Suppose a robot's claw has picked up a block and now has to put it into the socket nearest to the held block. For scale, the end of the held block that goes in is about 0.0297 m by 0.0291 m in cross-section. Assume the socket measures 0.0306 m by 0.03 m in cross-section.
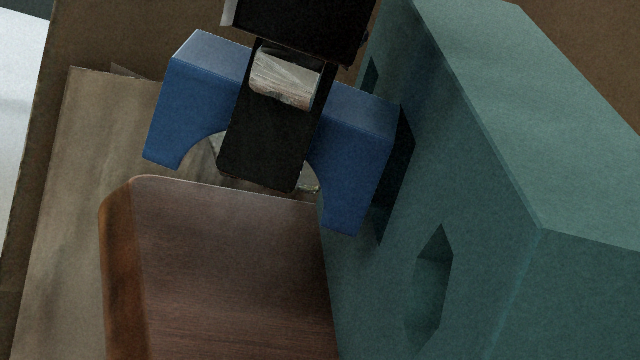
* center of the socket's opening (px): (389, 173)
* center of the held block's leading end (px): (379, 170)
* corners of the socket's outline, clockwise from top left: (400, 102), (416, 143), (378, 247), (366, 199)

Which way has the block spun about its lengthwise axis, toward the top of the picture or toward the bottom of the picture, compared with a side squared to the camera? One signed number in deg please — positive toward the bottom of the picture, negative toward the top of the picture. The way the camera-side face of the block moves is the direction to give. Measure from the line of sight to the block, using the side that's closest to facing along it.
22.5
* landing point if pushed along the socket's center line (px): (389, 173)

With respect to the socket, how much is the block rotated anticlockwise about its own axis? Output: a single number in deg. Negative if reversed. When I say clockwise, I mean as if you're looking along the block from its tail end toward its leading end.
-2.5

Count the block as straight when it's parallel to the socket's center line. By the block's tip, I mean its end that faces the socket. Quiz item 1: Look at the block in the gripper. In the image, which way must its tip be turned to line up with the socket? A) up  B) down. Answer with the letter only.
A

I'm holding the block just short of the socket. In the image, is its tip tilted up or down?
Down

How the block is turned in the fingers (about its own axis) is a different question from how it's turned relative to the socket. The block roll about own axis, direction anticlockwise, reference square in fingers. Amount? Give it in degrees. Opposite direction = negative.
-0.7

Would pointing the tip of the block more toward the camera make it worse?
Yes

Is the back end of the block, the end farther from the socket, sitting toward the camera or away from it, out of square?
Away from it

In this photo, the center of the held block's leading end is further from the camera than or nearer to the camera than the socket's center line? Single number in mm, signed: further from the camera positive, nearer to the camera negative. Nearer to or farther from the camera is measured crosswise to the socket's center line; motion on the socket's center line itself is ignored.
-0.4

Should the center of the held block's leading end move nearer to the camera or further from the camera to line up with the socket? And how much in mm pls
further, 0.4 mm
